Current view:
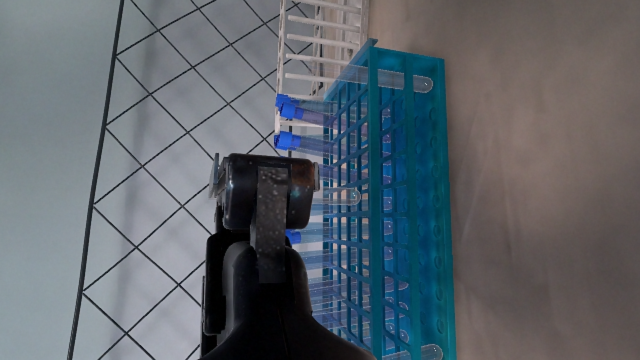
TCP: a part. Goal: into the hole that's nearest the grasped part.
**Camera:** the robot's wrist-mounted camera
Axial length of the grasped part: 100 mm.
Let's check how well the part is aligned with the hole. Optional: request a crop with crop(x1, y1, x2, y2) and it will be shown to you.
crop(280, 140, 390, 250)
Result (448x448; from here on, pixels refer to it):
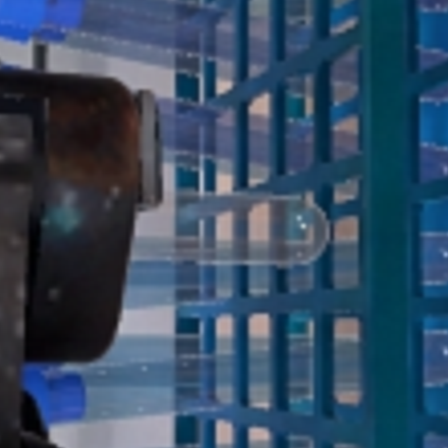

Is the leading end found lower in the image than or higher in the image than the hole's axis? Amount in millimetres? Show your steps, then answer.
Leading end at (325, 232), hole at (340, 234)
Gap along the axis ≈ 4.1 mm
Pushed straight in, it lands at (347, 233)
Its miss has a component of 1.2 px toward the top of the picture
Scale that way ≈ 5.79 px/mm
Offset = 1.2 / 5.79 = 0.2 mm
Answer: higher, 0.2 mm
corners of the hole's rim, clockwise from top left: (319, 185), (362, 174), (363, 286), (320, 289)
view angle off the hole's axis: 66°
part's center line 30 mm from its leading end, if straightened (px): (156, 227)
